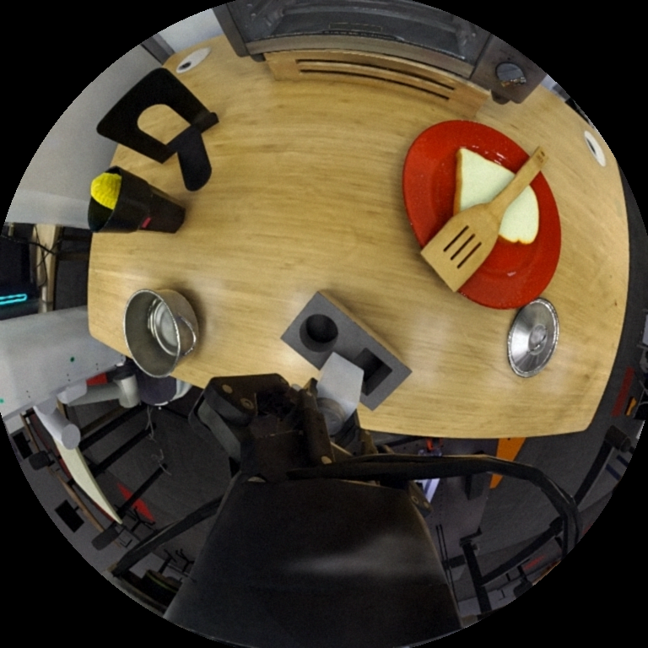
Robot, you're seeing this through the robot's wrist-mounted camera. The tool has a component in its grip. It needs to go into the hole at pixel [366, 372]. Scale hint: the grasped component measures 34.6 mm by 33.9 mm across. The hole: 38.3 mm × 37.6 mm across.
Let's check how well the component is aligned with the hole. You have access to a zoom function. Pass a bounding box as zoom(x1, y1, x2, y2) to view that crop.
zoom(250, 270, 440, 460)
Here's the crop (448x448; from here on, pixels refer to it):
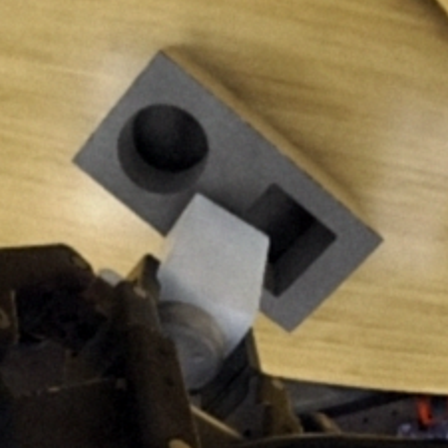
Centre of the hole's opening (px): x=275, y=242
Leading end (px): x=211, y=245
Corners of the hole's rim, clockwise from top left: x=273, y=181, x=338, y=236, x=277, y=298, x=212, y=247
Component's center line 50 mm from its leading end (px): x=184, y=323
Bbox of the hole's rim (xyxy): [212, 181, 338, 298]
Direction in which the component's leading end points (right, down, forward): [0.23, -0.33, 0.92]
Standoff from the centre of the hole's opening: 9.4 mm
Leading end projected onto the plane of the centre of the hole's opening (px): x=212, y=236
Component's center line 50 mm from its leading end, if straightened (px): x=204, y=305
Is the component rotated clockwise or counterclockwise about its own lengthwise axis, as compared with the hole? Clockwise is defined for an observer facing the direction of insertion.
Counterclockwise
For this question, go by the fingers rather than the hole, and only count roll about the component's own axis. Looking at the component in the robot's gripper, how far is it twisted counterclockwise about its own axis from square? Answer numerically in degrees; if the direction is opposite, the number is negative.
7
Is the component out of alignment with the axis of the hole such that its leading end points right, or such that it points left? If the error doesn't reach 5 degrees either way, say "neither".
Right
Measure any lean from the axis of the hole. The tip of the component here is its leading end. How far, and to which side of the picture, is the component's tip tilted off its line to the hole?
8° to the right
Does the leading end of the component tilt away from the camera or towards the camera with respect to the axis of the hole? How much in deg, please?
Towards, 8 degrees
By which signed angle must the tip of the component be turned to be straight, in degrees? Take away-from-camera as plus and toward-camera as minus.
+8°
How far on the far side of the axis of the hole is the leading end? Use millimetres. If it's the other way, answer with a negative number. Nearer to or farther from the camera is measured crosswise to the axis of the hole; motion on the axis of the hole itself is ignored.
-4.1
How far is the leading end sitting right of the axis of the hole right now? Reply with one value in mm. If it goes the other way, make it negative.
-26.5
